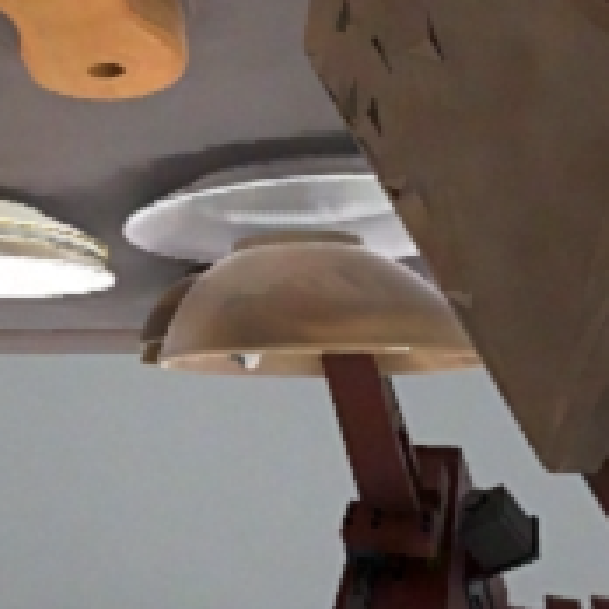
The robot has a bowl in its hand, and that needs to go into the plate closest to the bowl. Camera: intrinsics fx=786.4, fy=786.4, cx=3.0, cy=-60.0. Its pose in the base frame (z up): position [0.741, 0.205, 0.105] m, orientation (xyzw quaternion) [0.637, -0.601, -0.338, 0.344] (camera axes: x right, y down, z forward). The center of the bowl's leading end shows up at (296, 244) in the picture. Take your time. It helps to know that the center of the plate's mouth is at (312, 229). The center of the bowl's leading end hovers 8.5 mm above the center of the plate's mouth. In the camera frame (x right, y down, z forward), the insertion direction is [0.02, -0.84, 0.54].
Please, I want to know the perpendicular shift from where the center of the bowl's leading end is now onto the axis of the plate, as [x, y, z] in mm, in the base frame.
[-8.2, -12.6, 0.0]
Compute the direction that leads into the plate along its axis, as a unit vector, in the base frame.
[0.00, 0.00, -1.00]
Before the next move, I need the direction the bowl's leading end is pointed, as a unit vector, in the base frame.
[0.00, 0.00, -1.00]
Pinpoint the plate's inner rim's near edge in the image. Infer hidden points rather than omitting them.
(306, 181)
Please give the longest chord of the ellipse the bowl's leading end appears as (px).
136 px
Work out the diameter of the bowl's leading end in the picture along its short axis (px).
26 px
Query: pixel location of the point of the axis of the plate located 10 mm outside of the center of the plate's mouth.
(317, 252)
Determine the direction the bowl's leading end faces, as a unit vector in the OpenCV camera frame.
[0.02, -0.84, 0.54]
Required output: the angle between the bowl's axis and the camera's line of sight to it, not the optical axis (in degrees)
79°
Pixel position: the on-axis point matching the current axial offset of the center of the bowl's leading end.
(316, 248)
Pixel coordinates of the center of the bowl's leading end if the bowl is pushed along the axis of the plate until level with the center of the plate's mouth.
(292, 224)
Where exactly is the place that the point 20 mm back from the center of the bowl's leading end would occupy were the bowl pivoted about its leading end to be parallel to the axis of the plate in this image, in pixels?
(304, 291)
